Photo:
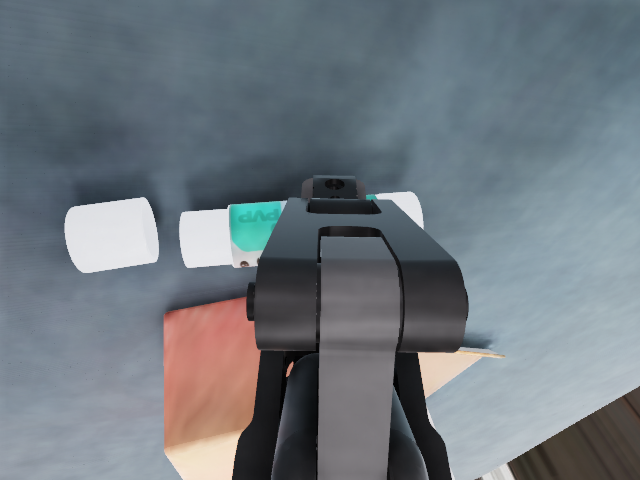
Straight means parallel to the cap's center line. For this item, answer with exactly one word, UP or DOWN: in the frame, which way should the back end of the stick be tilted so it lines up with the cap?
UP
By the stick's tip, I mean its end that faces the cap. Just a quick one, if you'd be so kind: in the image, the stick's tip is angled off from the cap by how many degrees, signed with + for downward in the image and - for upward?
-4°
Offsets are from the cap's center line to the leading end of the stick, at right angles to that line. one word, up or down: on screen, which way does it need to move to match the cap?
up
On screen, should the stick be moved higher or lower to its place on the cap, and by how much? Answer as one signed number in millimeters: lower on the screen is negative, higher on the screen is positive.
+6 mm
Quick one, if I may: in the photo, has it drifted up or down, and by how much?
Down, 6 mm
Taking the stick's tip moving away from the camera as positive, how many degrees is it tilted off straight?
4°
